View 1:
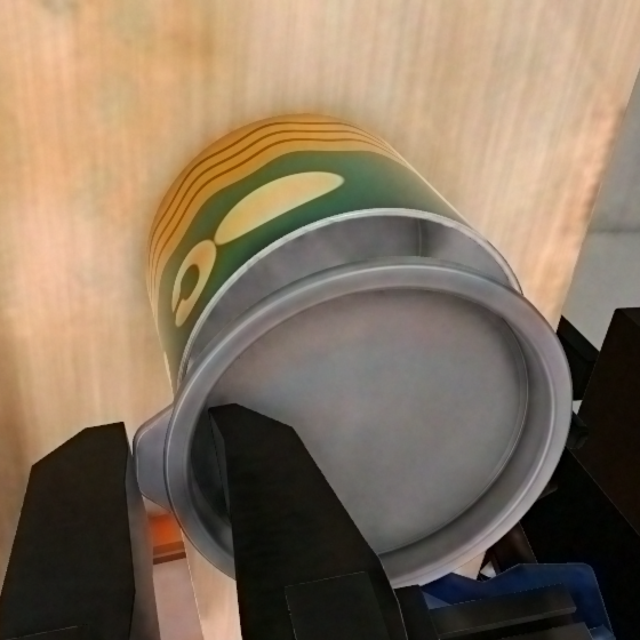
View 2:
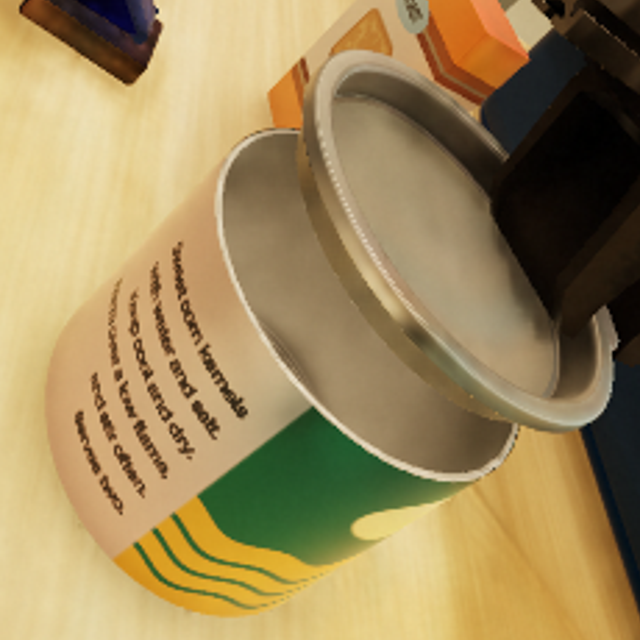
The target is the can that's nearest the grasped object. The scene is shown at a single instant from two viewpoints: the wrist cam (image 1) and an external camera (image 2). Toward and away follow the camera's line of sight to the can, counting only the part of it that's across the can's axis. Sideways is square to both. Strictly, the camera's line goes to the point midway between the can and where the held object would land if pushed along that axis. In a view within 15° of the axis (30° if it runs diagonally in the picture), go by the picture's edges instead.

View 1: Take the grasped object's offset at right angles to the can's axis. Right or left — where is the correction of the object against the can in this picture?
Right

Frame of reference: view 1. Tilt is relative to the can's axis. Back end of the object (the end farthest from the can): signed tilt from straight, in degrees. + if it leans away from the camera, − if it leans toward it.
-3°

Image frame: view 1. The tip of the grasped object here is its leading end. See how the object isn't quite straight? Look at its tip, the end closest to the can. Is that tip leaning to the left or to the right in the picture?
Right

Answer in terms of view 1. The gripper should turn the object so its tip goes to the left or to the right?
So the tip goes to the left.

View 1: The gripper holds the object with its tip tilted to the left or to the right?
The tip is tilted to the right.
